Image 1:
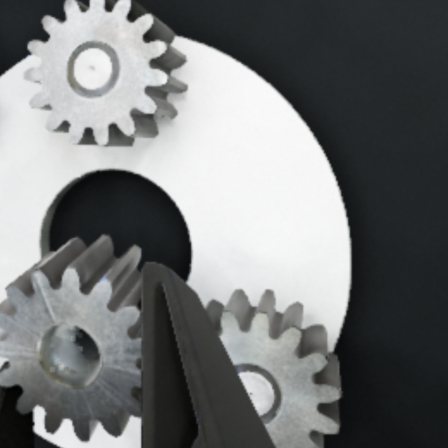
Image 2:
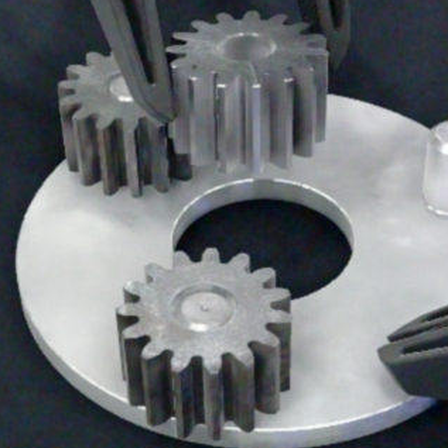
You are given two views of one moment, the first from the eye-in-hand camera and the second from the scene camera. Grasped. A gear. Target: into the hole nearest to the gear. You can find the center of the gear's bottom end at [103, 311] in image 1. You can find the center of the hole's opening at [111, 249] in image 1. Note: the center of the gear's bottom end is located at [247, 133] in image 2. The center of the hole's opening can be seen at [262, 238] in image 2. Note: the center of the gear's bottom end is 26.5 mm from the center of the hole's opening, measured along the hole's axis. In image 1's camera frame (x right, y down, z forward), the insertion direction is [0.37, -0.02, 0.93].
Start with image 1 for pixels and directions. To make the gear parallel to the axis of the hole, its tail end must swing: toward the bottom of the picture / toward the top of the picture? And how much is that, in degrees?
8° up
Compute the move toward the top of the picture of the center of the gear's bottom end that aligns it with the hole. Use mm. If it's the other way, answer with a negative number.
+12
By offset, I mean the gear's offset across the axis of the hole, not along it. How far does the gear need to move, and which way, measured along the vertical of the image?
12 mm toward the top
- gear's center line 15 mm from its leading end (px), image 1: [84, 335]
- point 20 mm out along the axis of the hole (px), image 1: [89, 260]
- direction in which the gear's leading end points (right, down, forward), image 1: [0.34, -0.15, 0.93]
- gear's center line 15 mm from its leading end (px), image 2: [246, 84]
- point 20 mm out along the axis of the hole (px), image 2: [262, 183]
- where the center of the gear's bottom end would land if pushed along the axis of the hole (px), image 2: [248, 207]
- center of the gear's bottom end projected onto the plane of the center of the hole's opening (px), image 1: [132, 289]
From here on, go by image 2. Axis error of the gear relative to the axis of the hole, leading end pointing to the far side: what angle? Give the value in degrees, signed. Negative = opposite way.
-8
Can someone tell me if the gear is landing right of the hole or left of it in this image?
It's landing left of it.
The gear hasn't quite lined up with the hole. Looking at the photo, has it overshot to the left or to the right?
It has overshot to the left.
